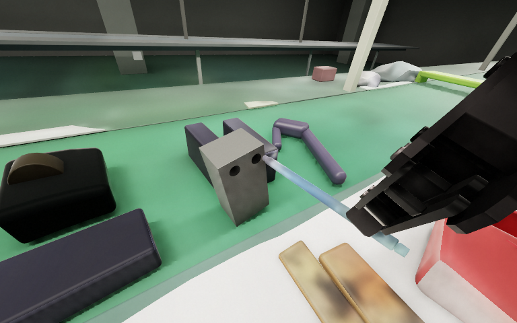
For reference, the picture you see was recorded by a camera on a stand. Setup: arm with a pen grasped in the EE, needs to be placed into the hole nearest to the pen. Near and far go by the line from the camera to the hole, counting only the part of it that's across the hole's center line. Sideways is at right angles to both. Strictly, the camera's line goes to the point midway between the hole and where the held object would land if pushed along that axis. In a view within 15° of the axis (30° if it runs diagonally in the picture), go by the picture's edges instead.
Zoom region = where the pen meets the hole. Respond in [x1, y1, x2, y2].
[220, 100, 320, 200]
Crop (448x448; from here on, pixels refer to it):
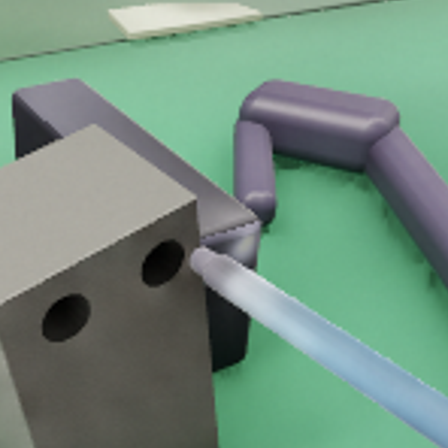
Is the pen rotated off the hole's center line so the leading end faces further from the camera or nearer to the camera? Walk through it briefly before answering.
If it were straight, the pen would be seen about 52° from end-on
It's seen about 47° from end-on
Its rear end leans 52 - 47 = 5° nearer to the camera, so its leading end points further from the camera
Answer: Further
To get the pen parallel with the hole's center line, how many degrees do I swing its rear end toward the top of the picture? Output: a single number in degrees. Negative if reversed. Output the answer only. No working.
-3
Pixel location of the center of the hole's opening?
(162, 263)
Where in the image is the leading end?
(199, 258)
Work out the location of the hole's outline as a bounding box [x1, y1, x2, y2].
[141, 240, 184, 286]
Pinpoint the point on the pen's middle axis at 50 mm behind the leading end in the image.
(359, 365)
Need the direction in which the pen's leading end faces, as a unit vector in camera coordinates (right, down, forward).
[-0.59, -0.42, 0.69]
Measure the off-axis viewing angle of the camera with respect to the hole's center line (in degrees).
50 deg
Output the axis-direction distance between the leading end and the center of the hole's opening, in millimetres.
4.4 mm
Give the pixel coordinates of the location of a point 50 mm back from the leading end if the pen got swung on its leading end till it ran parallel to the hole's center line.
(358, 383)
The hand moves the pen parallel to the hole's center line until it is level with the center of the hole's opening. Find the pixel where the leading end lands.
(187, 249)
